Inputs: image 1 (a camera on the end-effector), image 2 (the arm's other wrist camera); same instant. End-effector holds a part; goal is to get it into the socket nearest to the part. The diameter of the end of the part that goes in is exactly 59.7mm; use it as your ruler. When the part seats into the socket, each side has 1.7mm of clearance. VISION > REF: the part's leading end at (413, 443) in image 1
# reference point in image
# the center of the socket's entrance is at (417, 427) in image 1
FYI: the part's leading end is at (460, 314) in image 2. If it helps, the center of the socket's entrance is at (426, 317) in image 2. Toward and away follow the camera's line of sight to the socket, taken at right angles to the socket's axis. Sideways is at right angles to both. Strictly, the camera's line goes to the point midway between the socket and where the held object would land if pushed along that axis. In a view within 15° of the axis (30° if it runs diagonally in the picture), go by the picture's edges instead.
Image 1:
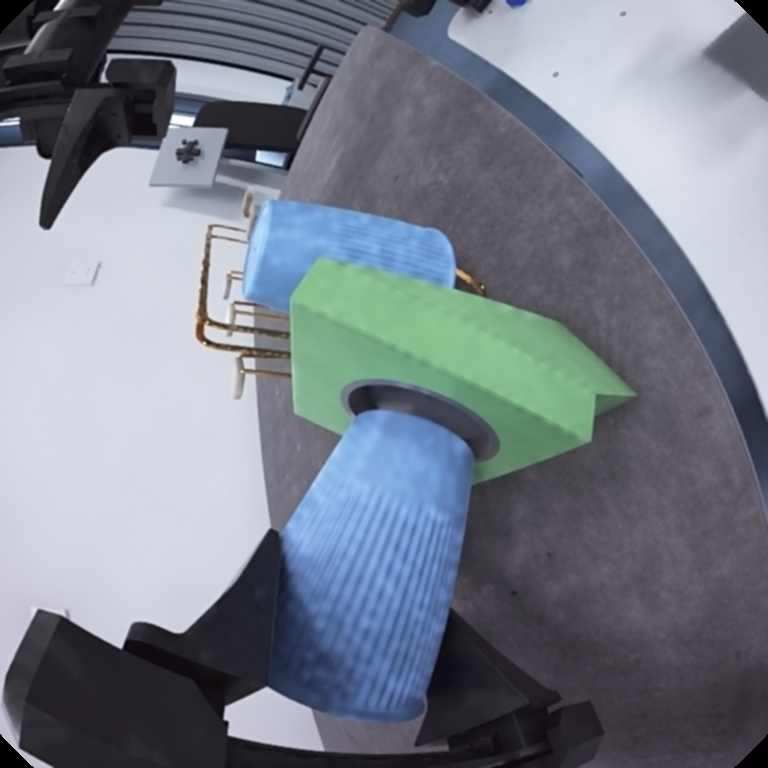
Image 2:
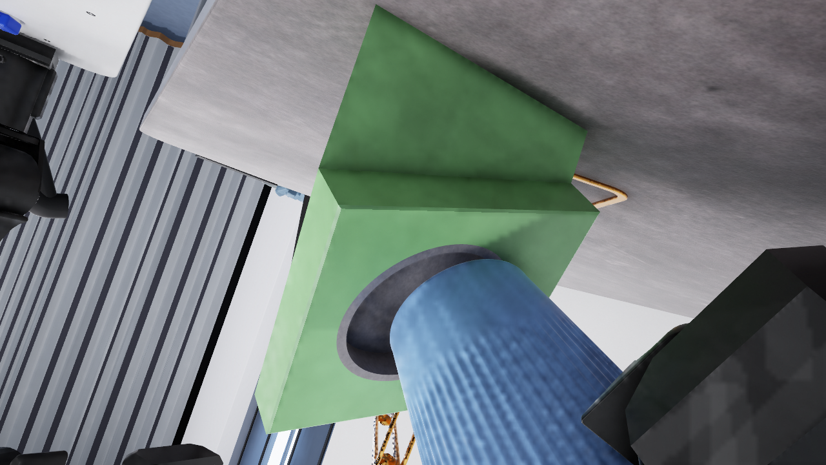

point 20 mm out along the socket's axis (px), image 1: (400, 471)
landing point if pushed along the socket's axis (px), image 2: (456, 309)
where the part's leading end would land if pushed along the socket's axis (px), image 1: (415, 438)
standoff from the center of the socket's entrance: 2.6 mm
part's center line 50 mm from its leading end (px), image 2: (523, 424)
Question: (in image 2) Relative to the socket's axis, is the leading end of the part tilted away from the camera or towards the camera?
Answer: away
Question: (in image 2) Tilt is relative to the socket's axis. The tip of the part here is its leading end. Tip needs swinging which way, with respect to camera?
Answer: Toward the camera.
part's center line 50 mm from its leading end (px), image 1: (373, 548)
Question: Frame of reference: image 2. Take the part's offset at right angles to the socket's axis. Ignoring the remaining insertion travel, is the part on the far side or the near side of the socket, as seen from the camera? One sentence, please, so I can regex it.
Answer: It is on the far side.
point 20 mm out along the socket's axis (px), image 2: (450, 358)
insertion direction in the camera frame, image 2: [-0.40, -0.62, 0.68]
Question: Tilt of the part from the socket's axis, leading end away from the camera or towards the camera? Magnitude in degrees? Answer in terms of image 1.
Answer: away, 3°
